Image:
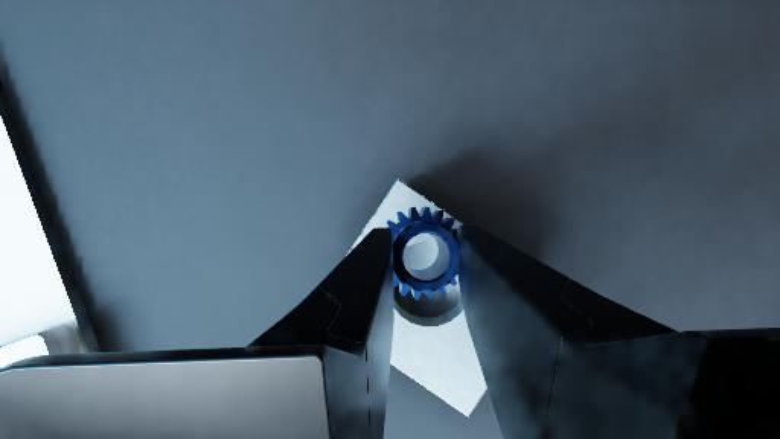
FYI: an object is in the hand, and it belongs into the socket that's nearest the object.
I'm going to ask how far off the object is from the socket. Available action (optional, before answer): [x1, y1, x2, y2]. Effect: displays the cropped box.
[270, 120, 580, 430]
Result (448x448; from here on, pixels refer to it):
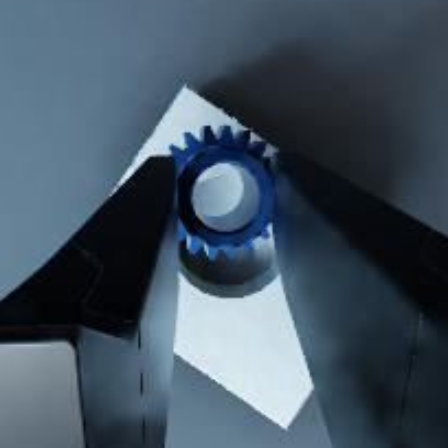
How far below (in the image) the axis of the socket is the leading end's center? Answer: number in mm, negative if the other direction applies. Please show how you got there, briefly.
Leading end at (214, 187), socket at (229, 236)
Gap along the axis ≈ 14.7 mm
Pushed straight in, it lands at (212, 182)
Its miss has a component of 54.3 px up in the image
Scale that way ≈ 4.98 px/mm
Offset = 54.3 / 4.98 = 10.9 mm
Answer: -10.9
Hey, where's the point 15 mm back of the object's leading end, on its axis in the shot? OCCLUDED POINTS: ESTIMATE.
(222, 195)
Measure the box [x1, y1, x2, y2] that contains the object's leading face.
[153, 125, 276, 249]
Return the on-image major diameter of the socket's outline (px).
124
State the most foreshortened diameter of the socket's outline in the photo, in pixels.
122
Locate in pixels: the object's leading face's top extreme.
(214, 125)
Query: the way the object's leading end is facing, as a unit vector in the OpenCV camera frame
[-0.02, -0.02, 1.00]
